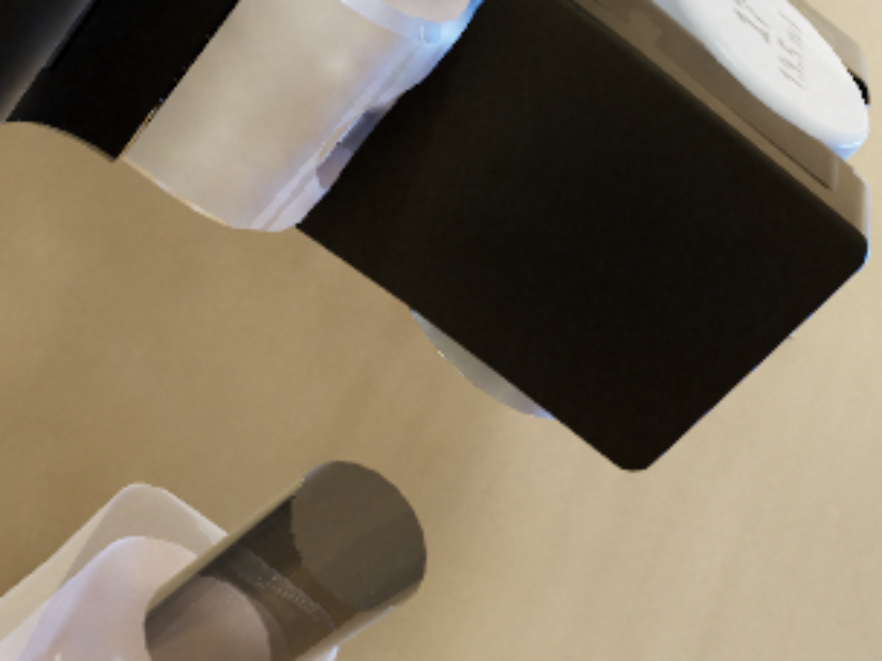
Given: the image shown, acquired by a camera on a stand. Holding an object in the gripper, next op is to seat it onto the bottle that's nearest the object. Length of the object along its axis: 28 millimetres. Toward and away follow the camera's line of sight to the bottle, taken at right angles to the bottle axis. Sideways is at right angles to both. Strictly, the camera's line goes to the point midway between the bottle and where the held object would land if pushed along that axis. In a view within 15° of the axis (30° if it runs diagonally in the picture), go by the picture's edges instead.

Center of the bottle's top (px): [360, 534]
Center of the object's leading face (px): [492, 322]
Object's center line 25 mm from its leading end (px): [747, 67]
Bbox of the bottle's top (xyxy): [290, 460, 427, 611]
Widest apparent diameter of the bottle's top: 165 px
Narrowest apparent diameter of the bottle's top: 121 px
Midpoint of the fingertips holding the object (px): [762, 249]
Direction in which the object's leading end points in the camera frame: [-0.58, 0.58, 0.57]
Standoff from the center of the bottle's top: 27 mm
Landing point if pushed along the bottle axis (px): [292, 477]
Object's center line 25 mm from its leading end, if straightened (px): [743, 127]
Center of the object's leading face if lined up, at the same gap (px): [568, 389]
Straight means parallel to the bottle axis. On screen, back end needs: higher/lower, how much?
Lower, 6.8°
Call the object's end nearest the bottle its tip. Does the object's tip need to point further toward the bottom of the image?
No
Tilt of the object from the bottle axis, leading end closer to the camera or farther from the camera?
Closer
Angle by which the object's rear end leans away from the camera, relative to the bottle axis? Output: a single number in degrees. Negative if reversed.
13.2
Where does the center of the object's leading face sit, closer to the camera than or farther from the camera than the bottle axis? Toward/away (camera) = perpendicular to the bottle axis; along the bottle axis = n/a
Closer
